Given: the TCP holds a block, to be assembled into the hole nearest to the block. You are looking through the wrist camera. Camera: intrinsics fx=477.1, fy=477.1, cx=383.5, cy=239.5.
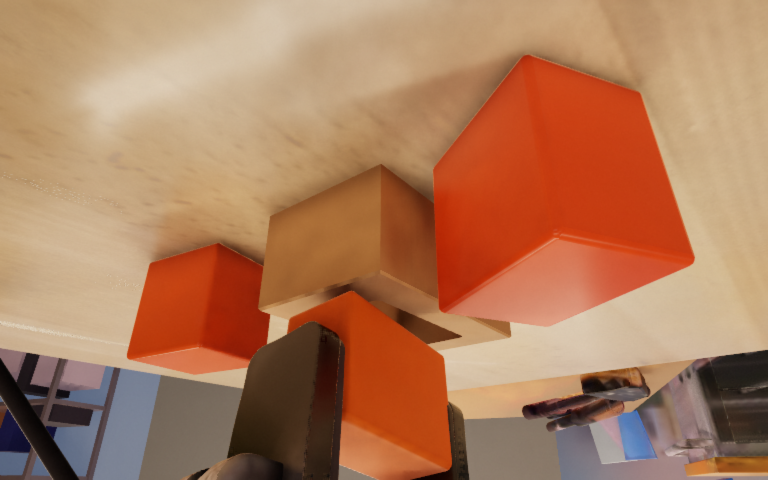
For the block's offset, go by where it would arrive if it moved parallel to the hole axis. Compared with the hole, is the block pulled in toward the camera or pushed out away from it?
Pulled in

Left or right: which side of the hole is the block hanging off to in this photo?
left

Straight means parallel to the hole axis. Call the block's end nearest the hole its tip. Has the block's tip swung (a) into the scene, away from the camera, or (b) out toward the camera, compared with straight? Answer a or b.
a
